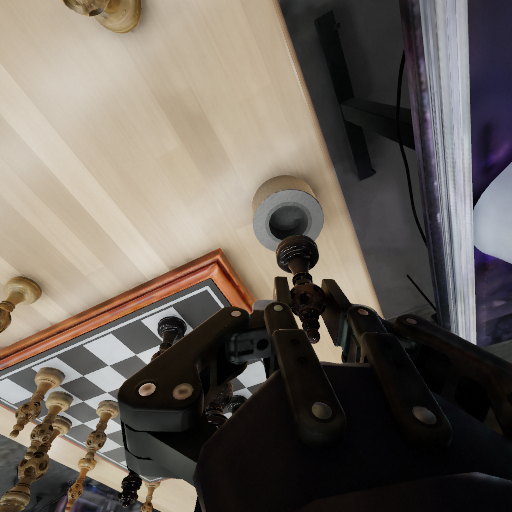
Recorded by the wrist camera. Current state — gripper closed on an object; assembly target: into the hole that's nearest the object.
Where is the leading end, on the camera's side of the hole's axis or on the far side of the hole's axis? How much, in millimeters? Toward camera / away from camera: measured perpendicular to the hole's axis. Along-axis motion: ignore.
Far side, 2.1 mm

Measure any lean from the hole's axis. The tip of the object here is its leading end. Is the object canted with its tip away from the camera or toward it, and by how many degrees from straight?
Tip toward the camera, 8.8°

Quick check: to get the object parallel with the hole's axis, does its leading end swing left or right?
Left

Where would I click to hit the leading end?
(296, 250)

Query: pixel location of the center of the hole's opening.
(288, 223)

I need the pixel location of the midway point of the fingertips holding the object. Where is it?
(302, 291)

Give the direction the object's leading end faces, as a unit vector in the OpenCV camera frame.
[-0.03, -0.67, 0.74]

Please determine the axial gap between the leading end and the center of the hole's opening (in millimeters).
36.2 mm

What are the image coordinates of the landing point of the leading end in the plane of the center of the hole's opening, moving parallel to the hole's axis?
(288, 226)
